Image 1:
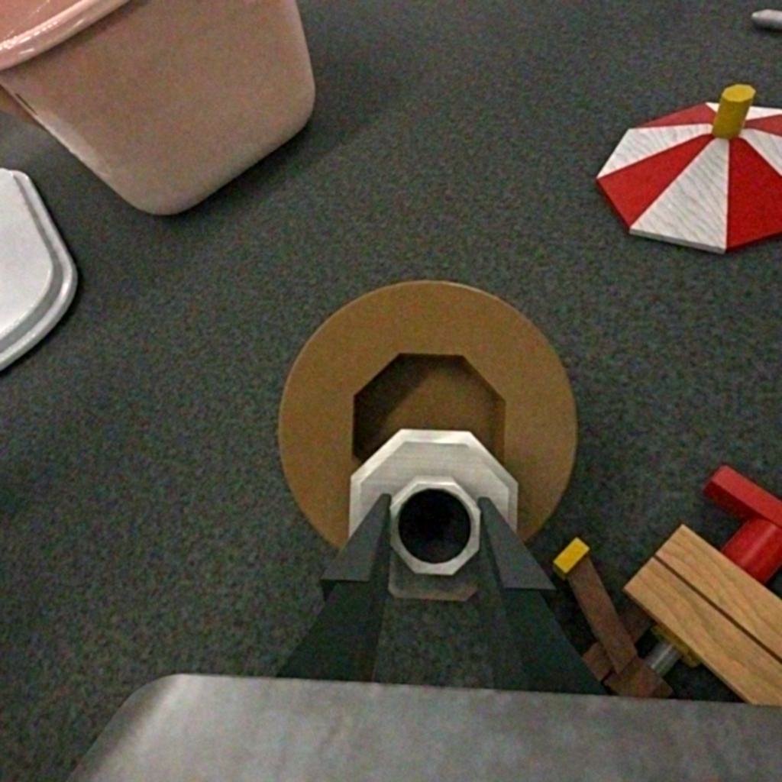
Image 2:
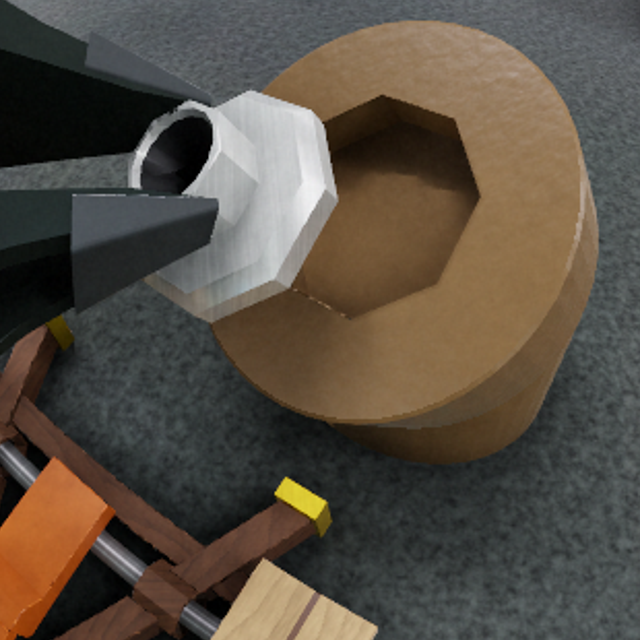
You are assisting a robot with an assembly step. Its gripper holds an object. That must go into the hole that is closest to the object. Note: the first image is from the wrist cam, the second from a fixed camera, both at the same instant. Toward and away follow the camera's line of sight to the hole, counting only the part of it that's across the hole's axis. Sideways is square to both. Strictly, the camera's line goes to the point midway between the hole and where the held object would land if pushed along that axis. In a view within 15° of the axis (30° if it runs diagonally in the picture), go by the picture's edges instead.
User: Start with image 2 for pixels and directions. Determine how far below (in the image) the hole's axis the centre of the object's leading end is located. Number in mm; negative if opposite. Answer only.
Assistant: 17.5

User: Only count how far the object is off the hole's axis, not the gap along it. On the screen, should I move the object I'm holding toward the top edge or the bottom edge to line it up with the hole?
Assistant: top

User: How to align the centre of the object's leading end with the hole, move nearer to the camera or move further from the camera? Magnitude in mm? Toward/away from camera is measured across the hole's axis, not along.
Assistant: 12.9 mm nearer

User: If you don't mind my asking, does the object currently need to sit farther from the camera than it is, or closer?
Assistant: closer

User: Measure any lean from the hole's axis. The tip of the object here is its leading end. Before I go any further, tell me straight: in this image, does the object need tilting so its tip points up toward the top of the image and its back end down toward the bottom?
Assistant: Yes

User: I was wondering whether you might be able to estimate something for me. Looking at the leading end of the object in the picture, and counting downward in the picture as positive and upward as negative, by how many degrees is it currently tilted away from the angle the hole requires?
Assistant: +4.0°
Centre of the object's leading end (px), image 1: (431, 510)
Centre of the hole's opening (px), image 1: (428, 430)
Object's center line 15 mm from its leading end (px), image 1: (433, 521)
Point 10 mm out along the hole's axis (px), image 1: (431, 432)
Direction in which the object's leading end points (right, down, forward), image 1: [0.05, 0.05, 1.00]
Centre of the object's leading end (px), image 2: (235, 206)
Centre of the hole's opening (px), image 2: (365, 200)
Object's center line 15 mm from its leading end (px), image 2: (195, 174)
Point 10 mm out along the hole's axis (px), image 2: (346, 183)
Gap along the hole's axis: 20.6 mm
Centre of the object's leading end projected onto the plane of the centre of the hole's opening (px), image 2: (284, 236)
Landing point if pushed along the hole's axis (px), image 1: (426, 495)
